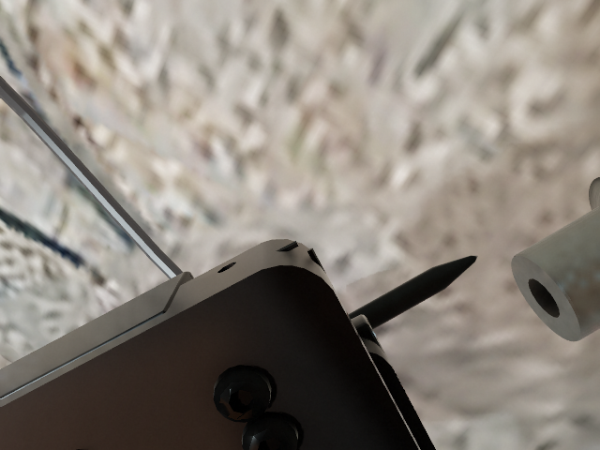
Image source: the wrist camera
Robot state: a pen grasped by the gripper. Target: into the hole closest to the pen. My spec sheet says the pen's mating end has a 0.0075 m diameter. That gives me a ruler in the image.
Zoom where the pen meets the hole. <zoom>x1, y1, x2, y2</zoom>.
<zoom>380, 160, 600, 380</zoom>
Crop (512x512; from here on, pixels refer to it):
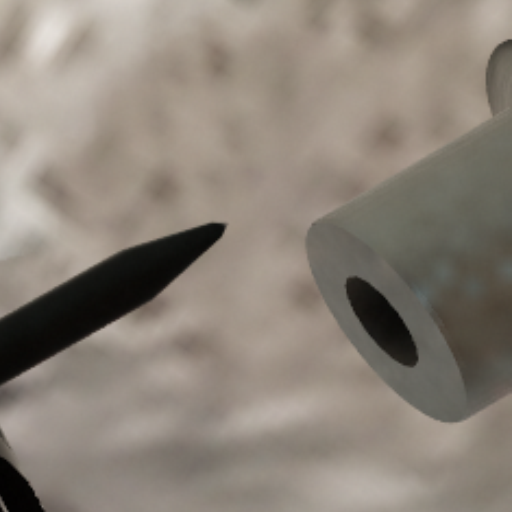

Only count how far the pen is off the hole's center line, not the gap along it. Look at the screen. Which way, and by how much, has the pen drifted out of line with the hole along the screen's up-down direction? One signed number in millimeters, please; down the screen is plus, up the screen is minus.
-19.3 mm

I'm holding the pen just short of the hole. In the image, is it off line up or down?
up

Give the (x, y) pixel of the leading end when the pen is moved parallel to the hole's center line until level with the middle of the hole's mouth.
[267, 199]

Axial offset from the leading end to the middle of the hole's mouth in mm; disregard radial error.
5.9 mm

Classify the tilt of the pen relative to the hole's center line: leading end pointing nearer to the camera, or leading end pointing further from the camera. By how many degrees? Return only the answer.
0°

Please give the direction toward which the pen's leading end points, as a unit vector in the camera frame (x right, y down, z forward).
[0.87, -0.48, 0.03]

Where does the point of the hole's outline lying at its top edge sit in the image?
[349, 276]

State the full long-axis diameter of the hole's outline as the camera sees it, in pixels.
112

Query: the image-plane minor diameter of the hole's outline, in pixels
36

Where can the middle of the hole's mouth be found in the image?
[380, 321]

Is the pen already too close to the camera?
No

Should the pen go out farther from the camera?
No

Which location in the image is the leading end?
[229, 222]

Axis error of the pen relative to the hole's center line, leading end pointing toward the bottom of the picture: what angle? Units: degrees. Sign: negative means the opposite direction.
1

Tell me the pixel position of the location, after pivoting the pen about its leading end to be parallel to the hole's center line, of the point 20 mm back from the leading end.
[96, 299]

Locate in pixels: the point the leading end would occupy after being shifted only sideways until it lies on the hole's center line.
[338, 346]
